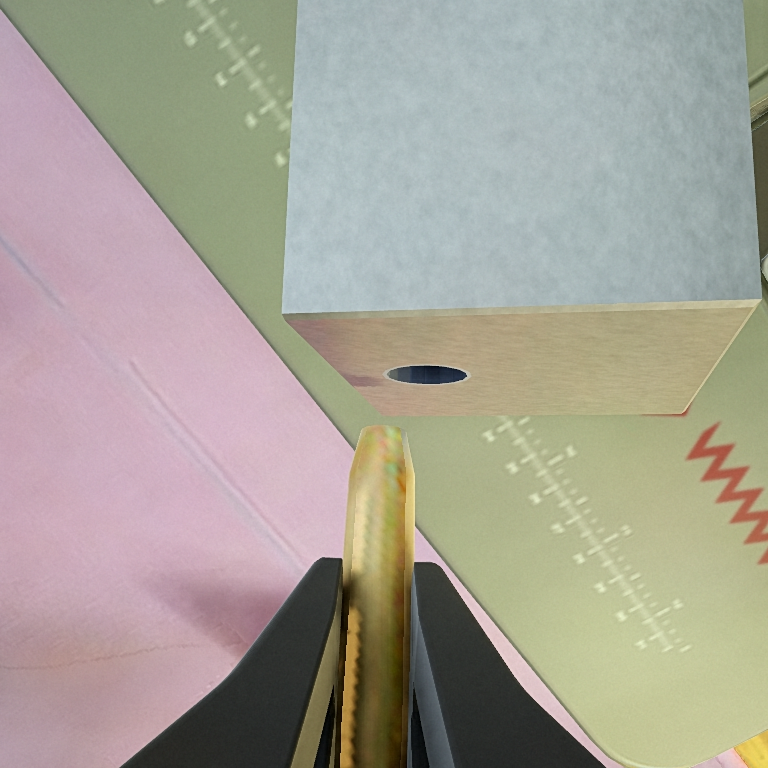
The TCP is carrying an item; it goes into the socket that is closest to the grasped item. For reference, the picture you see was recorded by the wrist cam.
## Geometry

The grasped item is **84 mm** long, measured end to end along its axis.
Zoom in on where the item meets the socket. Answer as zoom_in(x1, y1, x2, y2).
zoom_in(150, 180, 600, 630)
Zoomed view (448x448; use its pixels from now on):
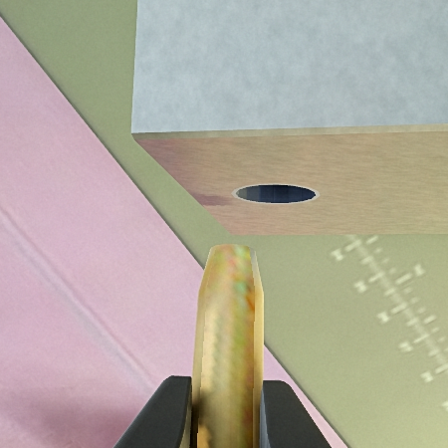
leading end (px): (232, 244)
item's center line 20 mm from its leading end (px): (226, 396)
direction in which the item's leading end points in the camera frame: [0.04, -0.95, 0.32]
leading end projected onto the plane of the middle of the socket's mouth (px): (234, 201)

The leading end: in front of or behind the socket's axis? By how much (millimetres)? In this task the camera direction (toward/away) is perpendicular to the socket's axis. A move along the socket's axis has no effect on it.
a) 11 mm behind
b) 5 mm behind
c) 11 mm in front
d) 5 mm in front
b

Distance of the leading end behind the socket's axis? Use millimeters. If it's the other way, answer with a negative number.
5

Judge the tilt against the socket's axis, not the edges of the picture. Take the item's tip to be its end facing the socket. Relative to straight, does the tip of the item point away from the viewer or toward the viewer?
away

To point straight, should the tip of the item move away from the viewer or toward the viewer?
toward

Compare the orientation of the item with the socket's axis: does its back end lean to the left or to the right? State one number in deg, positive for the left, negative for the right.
1

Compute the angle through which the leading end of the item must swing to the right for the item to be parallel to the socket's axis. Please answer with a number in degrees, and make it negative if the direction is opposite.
-1
